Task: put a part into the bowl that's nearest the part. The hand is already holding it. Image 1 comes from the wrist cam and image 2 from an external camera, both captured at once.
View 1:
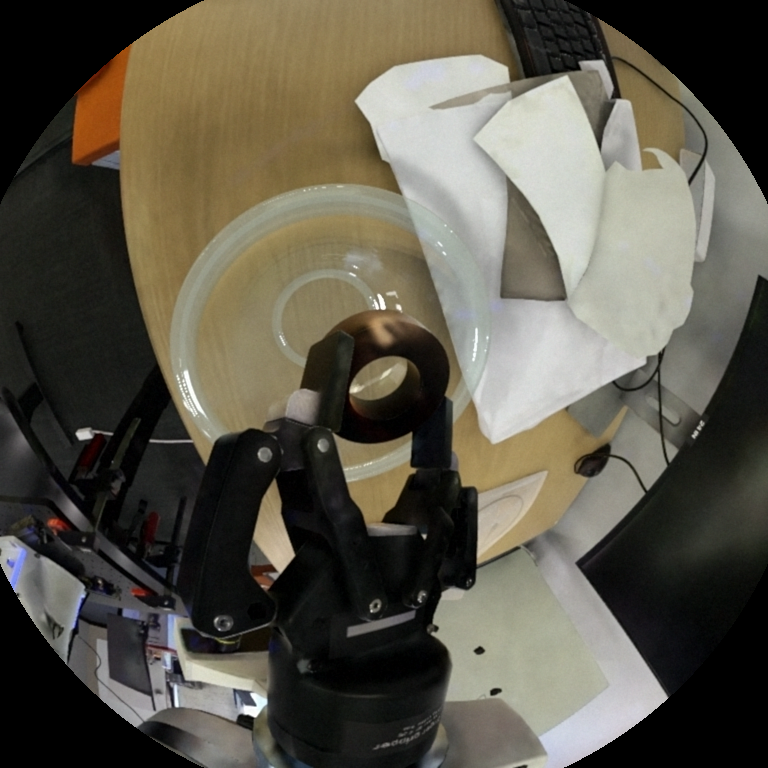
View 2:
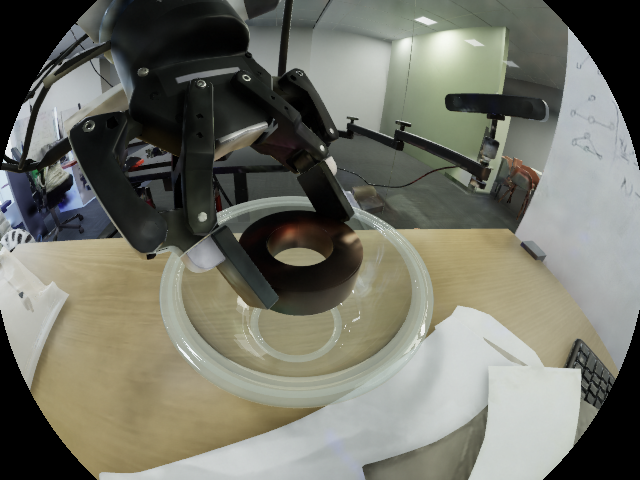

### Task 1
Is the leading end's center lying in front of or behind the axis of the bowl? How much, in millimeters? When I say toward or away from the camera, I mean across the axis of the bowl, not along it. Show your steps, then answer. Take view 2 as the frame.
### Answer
View 2: leading end at (299, 267), bowl at (297, 255)
View 1: leading end at (374, 370), bowl at (343, 371)
Let g be the gap along the axis, d the offset away from view 2's camera, and s the offset to the right in view 2
s ≈ 1.6 mm
In view 2 it looks -6.8 mm out along the axis: 0.76 g + 0.65 d = -6.8
In view 1 it looks 14.8 mm across the axis (right is positive): -0.94 d + 0.33 s = 14.8
Solving: g = 4.0 mm, d = -15.2 mm
Answer: 15.2 mm in front

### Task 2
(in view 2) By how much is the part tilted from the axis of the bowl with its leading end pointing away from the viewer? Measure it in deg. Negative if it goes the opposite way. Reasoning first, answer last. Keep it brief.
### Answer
If it were straight, the part would be seen about 46° from end-on
It's seen about 45° from end-on
Its tail end leans 46 - 45 = 1° toward the viewer, so its leading end points away from the viewer
Answer: 1

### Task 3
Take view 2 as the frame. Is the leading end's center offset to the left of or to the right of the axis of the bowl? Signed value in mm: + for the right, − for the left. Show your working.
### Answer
Leading end at (299, 267), bowl at (297, 255)
Gap along the axis ≈ 4.1 mm
Pushed straight in, it lands at (299, 272)
Its miss has a component of 2.6 px to the right
Scale that way ≈ 1.65 px/mm
Offset = 2.6 / 1.65 = 1.6 mm
Answer: 1.6
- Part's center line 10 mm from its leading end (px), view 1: (380, 381)
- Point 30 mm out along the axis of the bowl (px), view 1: (356, 405)
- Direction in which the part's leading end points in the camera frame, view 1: [-0.31, -0.52, 0.80]
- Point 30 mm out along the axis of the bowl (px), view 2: (298, 214)
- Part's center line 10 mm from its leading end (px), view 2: (300, 254)
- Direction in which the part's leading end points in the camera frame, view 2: [-0.08, 0.79, 0.61]
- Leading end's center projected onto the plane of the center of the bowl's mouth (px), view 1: (372, 367)

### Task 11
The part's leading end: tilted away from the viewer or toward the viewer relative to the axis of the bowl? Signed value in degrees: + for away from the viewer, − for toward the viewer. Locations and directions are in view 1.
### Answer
-1

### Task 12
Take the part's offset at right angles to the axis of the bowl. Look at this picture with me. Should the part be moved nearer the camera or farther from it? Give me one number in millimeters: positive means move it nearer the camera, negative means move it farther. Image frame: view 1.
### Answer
+4.9 mm
